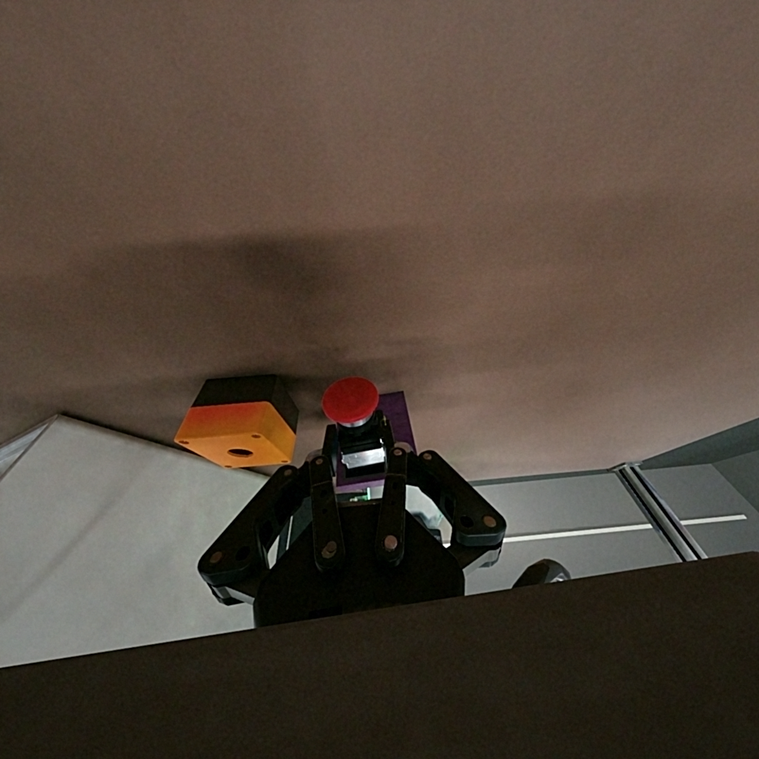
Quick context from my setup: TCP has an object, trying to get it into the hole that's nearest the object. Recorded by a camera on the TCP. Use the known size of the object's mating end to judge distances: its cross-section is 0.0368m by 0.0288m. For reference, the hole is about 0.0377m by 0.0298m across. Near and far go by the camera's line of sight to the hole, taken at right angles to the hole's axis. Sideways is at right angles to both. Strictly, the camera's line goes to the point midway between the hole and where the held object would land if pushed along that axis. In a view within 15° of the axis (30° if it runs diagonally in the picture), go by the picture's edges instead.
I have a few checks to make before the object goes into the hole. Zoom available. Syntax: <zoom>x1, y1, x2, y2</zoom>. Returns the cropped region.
<zoom>300, 350, 430, 480</zoom>
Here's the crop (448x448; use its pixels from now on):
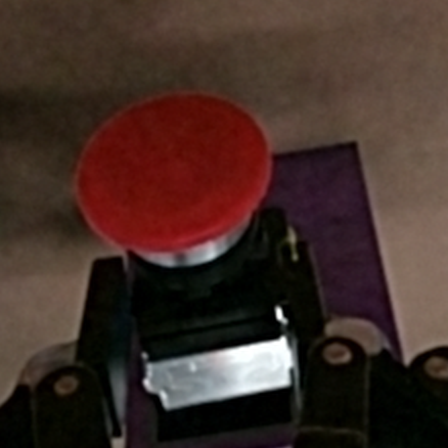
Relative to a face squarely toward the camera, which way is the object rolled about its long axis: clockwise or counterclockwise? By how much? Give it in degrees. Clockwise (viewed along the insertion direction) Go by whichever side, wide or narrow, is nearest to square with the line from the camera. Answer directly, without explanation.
7.5 degrees clockwise
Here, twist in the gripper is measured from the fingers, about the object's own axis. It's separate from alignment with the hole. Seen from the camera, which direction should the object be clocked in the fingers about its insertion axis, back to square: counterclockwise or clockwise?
clockwise
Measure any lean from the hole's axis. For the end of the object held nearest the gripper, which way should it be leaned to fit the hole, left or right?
left
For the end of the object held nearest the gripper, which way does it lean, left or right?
right
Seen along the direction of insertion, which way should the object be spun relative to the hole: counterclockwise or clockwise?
It should be spun clockwise.
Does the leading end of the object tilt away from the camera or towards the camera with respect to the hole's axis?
Towards
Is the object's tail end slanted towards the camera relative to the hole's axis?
No
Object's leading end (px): (223, 349)
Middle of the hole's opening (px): (220, 378)
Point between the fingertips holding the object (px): (209, 282)
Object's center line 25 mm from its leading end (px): (210, 299)
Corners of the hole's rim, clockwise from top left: (155, 338), (279, 318), (292, 421), (157, 442)
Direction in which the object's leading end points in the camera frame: [0.09, 0.71, 0.70]
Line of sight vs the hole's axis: 21.2 degrees
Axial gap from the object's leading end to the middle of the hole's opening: 19 mm
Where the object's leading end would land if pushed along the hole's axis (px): (236, 373)
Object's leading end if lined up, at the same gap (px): (207, 355)
